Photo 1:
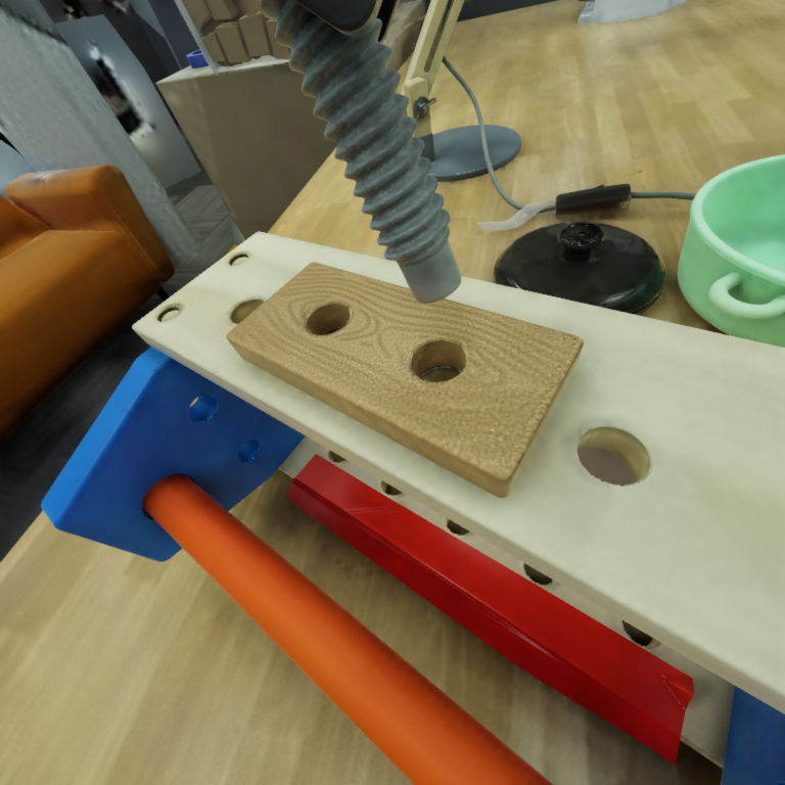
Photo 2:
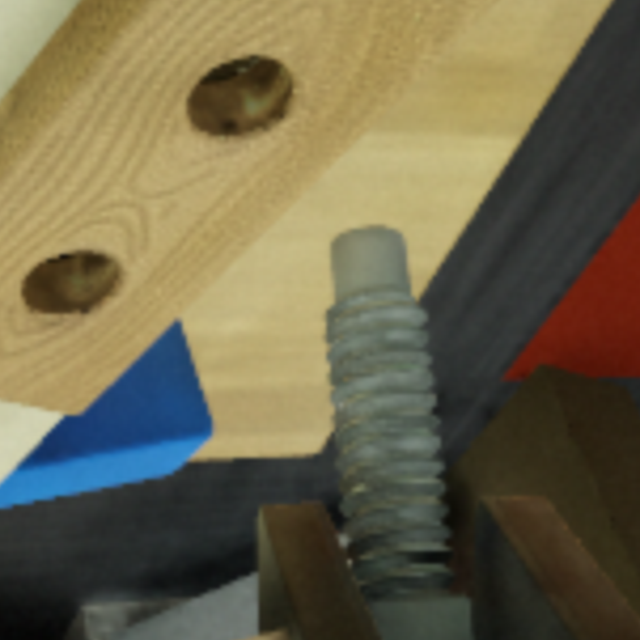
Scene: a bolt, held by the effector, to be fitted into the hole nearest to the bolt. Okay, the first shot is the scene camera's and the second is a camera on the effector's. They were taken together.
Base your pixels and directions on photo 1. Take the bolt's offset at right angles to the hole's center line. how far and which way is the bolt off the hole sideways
1.6 mm right
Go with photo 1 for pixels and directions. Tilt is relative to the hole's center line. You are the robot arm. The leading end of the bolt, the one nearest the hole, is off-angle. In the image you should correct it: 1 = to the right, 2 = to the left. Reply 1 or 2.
2
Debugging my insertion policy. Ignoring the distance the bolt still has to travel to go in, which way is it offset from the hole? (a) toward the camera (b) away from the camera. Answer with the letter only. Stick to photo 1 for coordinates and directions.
a
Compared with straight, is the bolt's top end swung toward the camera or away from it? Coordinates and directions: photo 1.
The top end is swung away from the camera.
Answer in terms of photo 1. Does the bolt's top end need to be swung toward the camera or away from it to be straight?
The top end needs to be swung toward the camera.
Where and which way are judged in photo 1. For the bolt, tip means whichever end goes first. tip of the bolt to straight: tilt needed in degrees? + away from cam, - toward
+10°
